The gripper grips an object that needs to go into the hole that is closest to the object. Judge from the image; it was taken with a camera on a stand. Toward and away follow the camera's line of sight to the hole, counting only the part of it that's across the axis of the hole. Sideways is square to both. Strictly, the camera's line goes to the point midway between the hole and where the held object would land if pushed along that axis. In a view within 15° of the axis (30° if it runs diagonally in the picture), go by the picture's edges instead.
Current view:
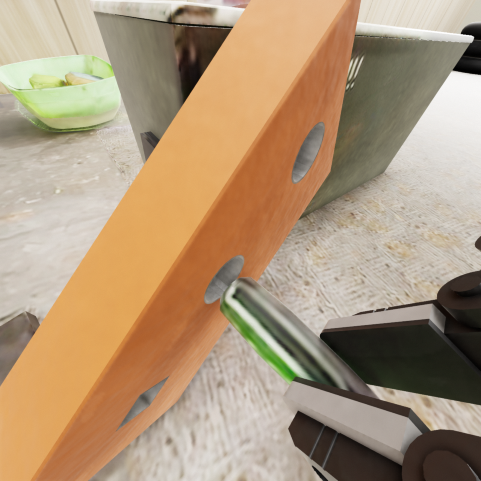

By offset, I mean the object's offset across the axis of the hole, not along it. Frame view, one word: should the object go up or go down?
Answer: up

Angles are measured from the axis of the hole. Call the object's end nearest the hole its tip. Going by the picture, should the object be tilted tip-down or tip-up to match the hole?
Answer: tip-down

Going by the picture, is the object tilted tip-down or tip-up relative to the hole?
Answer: tip-up

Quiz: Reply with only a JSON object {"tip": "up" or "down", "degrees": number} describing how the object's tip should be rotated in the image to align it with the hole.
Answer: {"tip": "down", "degrees": 4}

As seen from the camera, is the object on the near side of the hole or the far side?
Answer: far
